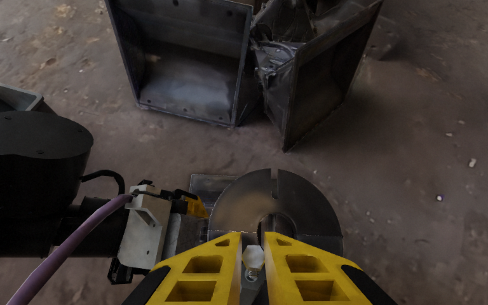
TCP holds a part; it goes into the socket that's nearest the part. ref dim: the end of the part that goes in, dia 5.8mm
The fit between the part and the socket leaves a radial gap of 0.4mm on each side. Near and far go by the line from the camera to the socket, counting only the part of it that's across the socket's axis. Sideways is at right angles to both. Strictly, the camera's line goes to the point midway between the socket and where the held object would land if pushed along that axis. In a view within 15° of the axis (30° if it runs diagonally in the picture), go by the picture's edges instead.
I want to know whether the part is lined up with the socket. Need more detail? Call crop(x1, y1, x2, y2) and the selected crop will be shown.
crop(190, 205, 290, 305)
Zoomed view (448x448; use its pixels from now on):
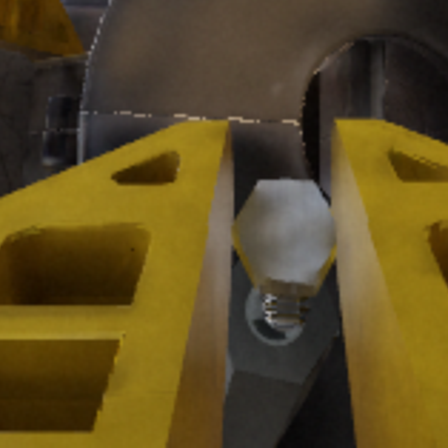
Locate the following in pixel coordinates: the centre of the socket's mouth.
(276, 310)
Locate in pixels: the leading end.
(285, 305)
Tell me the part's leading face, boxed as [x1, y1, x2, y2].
[260, 278, 310, 333]
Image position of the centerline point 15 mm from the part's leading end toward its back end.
(286, 260)
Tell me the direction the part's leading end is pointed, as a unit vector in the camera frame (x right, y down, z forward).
[0.03, 0.74, 0.67]
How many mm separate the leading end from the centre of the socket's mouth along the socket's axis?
8.2 mm
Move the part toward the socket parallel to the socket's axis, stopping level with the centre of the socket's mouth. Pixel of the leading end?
(277, 327)
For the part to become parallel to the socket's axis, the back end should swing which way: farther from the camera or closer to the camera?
farther
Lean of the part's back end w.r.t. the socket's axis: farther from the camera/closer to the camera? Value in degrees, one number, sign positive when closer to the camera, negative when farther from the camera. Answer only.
+3
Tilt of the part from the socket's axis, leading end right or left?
right
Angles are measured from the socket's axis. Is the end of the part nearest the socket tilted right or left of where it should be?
right
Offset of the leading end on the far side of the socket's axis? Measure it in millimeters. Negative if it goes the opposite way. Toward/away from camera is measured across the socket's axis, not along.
-1.7
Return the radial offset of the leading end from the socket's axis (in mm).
1.9
